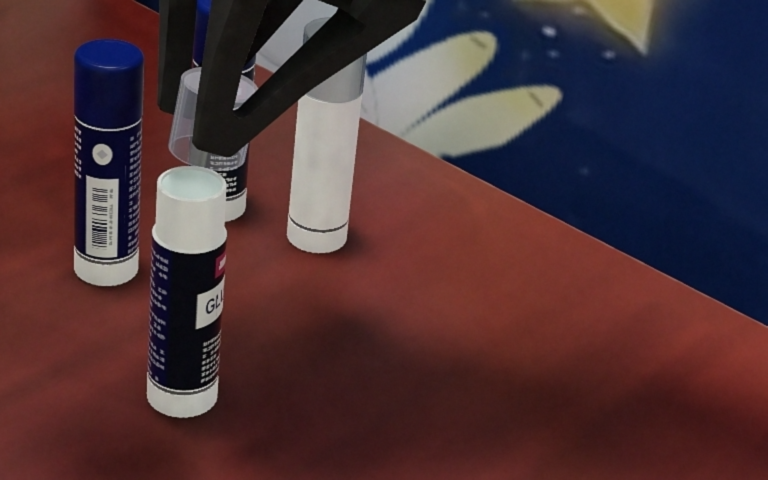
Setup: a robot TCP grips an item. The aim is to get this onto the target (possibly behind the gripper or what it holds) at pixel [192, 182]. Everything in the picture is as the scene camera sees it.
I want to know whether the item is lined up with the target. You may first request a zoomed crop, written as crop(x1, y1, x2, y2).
crop(110, 70, 290, 250)
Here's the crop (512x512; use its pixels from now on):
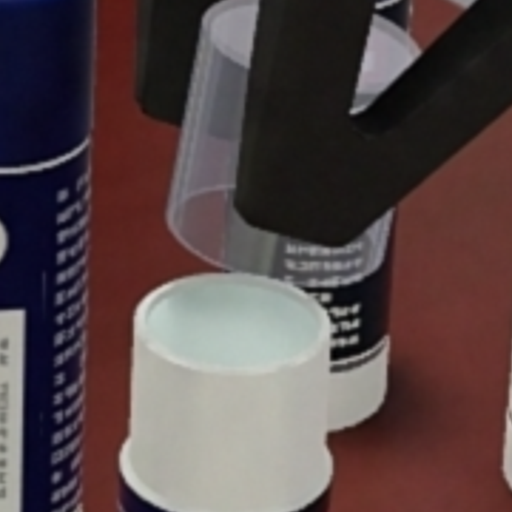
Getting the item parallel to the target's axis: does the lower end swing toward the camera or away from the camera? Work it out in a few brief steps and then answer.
Lower end at [275, 234]
10 mm back along its center line: [291, 156]
If it were straight, that would be at [279, 157]
The difference has a component of 3.3 px away from the camera
At about 4.3 px/mm, that's 3.3 / 4.3 = 0.8 mm
Its top leans asin(0.8 / 10) = 5° that way, so its lower end points toward the camera
So: away
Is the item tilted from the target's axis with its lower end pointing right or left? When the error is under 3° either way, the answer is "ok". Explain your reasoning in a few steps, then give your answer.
Lower end at [275, 234]
10 mm back along its center line: [291, 156]
If it were straight, that would be at [279, 157]
The difference has a component of 11.9 px right
At about 8.95 px/mm, that's 11.9 / 8.95 = 1.3 mm
Its top leans asin(1.3 / 10) = 7° that way, so its lower end points left
So: left
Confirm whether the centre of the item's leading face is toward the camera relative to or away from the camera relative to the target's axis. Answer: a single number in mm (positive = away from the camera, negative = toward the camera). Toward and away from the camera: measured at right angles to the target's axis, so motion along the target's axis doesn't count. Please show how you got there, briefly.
Lower end at [275, 234], target at [233, 320]
Gap along the axis ≈ 10.5 mm
Pushed straight on, it lands at [271, 314]
Its miss has a component of 8.1 px away from the camera
Scale that way ≈ 4.48 px/mm
Offset = 8.1 / 4.48 = 1.8 mm
So: 1.8
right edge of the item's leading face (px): [384, 254]
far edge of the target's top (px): [236, 270]
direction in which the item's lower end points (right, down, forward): [-0.23, 0.86, 0.45]
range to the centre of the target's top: 52.9 cm
